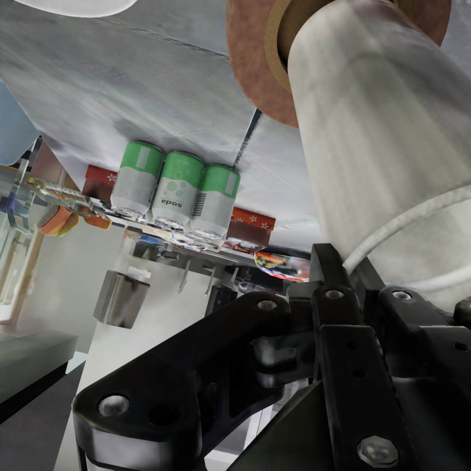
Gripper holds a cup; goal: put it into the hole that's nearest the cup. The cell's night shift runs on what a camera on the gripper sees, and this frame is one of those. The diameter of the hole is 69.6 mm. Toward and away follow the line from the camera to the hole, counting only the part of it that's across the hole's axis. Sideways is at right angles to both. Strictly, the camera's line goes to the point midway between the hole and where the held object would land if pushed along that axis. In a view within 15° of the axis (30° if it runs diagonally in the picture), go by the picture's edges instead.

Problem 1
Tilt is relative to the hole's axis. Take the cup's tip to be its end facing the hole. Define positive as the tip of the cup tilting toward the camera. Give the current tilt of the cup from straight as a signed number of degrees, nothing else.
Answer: 5

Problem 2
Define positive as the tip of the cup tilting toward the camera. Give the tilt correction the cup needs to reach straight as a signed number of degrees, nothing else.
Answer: -5
